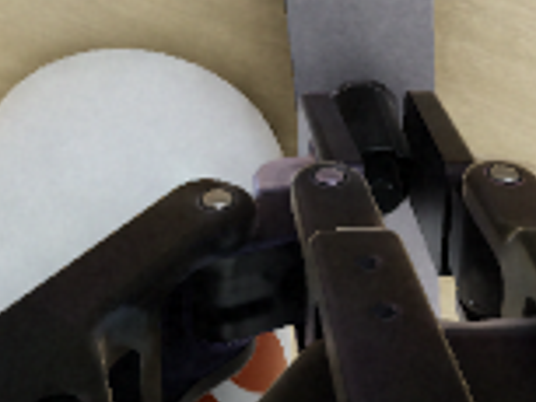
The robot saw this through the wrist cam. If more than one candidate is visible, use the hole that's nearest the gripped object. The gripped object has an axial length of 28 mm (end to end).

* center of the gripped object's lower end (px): x=358, y=110
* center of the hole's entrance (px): x=360, y=111
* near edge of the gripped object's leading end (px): x=354, y=84
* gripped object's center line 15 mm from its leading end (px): x=369, y=155
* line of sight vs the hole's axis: 34°
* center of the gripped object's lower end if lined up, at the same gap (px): x=363, y=124
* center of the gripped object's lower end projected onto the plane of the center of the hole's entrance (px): x=356, y=98
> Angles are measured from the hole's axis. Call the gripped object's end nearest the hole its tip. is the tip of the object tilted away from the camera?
no
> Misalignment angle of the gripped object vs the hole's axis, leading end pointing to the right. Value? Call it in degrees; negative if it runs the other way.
-2
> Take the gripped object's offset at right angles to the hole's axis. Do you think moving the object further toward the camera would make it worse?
Yes
